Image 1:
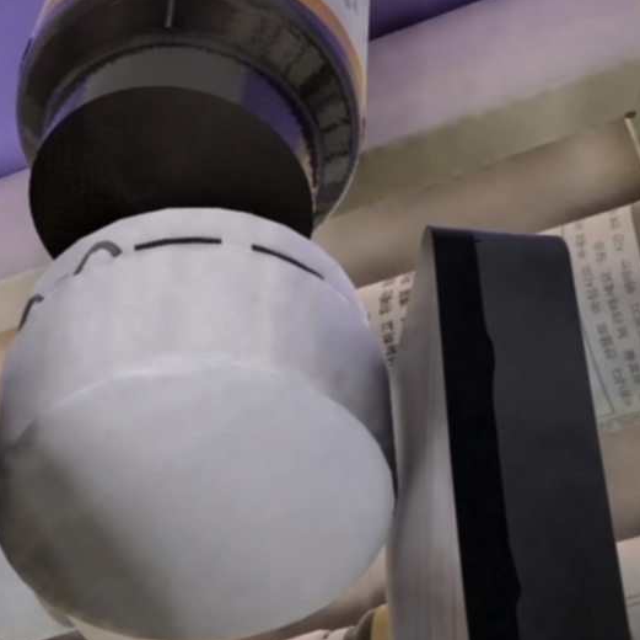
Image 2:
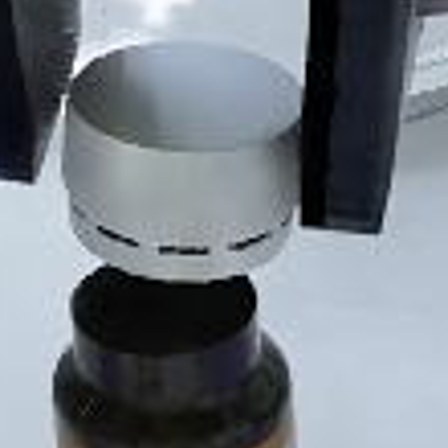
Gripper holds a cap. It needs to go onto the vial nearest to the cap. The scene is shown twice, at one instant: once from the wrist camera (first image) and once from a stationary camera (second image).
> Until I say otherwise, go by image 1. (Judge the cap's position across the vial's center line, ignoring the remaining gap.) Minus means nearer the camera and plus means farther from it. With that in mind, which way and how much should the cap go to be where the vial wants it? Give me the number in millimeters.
-1.8 mm
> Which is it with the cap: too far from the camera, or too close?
Too far from the camera, 1.8 mm.
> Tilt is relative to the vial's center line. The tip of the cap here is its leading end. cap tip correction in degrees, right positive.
6
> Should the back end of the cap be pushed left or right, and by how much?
Left, 6°
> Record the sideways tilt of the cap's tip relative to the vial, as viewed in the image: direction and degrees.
Left, 6°
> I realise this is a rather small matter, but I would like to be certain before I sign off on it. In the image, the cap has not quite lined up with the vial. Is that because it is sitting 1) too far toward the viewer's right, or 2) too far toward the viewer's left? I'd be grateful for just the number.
1
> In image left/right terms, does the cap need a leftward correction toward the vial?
Yes
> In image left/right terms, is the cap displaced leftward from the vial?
No
